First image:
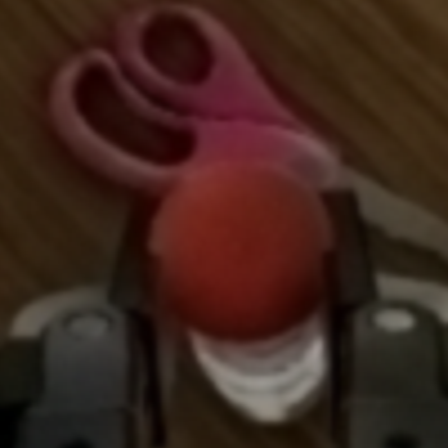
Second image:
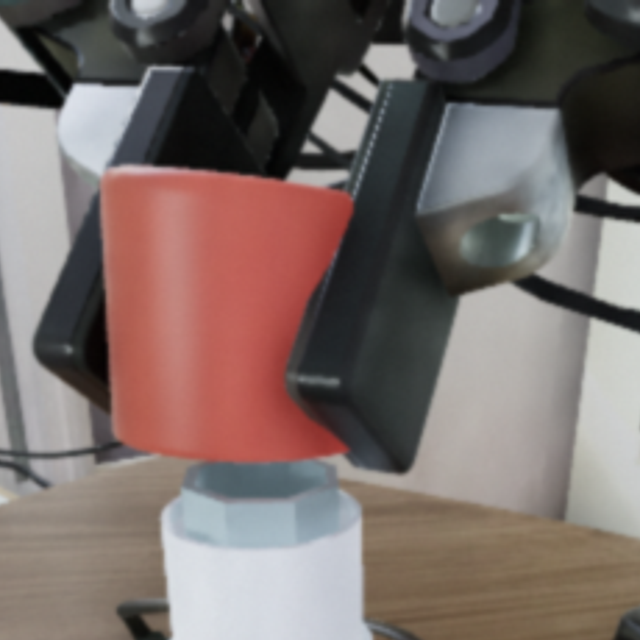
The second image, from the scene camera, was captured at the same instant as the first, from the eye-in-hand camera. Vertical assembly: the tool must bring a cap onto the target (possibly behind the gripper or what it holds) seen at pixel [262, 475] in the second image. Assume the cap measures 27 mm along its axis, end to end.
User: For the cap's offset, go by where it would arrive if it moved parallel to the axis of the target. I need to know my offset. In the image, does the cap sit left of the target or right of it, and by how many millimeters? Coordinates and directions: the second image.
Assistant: Left of it, 2 mm
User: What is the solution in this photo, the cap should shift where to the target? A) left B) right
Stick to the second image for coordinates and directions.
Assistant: B
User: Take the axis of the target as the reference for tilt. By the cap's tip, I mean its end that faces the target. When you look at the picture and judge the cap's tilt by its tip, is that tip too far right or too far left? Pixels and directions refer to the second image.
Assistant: The tip is too far left.
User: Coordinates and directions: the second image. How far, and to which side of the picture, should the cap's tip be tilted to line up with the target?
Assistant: 2.3° to the right
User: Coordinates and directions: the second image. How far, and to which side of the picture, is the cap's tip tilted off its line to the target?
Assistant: 2.3° to the left
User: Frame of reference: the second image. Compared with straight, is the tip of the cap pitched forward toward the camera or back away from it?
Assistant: The tip is pitched forward toward the camera.
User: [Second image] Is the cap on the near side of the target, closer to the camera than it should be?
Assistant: Yes
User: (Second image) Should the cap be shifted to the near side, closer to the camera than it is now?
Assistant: No
